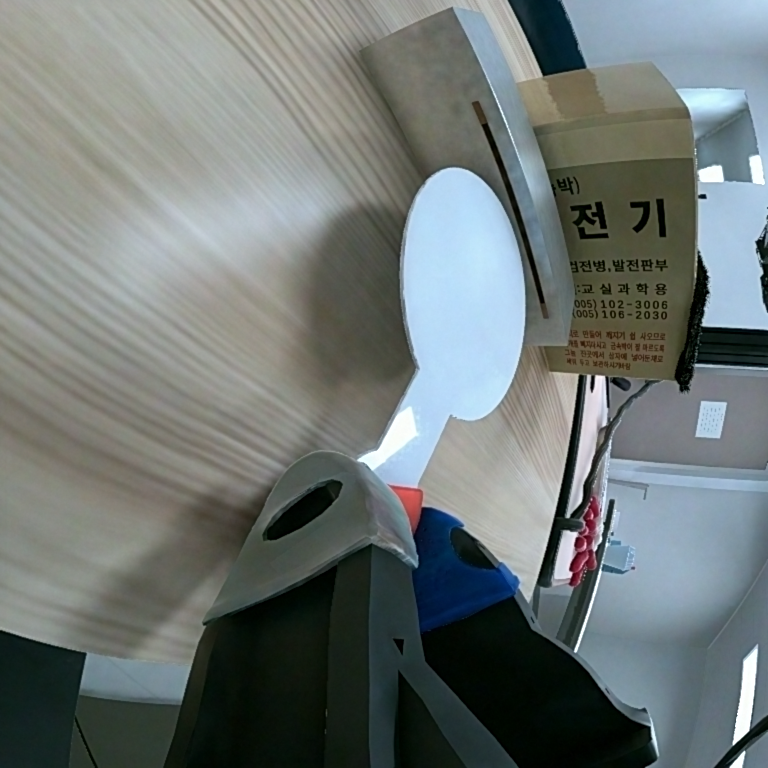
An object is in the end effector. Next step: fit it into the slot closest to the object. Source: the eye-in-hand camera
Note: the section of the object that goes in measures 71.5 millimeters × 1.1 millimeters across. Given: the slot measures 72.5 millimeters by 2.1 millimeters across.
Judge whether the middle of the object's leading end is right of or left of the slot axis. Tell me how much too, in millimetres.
left, 3 mm
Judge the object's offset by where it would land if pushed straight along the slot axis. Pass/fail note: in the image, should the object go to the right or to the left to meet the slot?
To the right
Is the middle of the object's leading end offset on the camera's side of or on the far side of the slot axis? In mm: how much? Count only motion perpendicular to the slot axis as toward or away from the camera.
far side, 2 mm
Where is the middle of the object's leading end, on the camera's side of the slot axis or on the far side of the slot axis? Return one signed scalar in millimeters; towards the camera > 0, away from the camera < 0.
-2
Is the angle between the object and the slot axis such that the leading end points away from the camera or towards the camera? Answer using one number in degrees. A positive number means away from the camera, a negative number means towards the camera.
-6
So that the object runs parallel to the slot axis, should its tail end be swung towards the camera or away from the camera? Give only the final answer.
towards
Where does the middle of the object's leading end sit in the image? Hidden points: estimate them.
(510, 225)
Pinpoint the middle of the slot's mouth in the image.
(520, 221)
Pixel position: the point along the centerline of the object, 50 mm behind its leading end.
(464, 329)
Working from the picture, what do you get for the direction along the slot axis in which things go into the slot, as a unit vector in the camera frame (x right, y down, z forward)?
[0.43, -0.75, 0.50]
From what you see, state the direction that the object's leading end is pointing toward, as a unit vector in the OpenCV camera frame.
[0.44, -0.80, 0.41]
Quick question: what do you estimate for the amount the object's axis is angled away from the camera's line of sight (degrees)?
36°
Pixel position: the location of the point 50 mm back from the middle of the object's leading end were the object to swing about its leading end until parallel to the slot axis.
(470, 317)
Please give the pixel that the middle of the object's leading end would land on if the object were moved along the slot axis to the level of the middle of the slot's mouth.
(511, 222)
